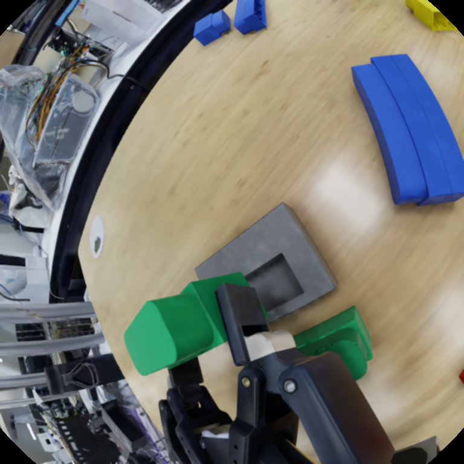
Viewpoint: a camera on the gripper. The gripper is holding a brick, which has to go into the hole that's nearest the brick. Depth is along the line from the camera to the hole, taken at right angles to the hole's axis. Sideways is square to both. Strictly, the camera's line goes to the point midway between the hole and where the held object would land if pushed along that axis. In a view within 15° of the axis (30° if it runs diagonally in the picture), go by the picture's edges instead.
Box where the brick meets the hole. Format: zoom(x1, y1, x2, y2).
zoom(80, 170, 360, 450)
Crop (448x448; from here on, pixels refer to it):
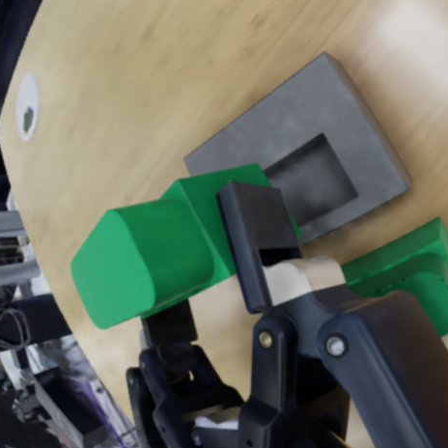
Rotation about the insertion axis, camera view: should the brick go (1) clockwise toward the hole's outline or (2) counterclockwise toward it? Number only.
1
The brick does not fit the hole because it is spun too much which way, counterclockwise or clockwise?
counterclockwise
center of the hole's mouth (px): (283, 197)
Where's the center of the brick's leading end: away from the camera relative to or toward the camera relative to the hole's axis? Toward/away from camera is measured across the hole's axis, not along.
away
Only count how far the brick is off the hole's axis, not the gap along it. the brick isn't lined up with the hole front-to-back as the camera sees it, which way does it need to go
forward, toward the camera
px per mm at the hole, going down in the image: 2.1
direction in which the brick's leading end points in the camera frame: [0.63, 0.01, 0.78]
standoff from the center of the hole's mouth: 32.1 mm
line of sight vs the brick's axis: 46°
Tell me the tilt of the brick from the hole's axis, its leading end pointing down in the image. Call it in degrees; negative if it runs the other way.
-1
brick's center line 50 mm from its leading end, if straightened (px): (133, 269)
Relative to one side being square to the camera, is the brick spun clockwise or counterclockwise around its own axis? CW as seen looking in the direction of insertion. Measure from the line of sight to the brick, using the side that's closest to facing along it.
counterclockwise
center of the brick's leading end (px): (229, 234)
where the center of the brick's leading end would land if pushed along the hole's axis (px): (266, 218)
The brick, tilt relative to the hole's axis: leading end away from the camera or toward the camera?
toward
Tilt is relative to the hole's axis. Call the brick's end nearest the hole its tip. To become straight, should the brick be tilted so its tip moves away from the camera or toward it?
It should be tilted so its tip moves away from the camera.
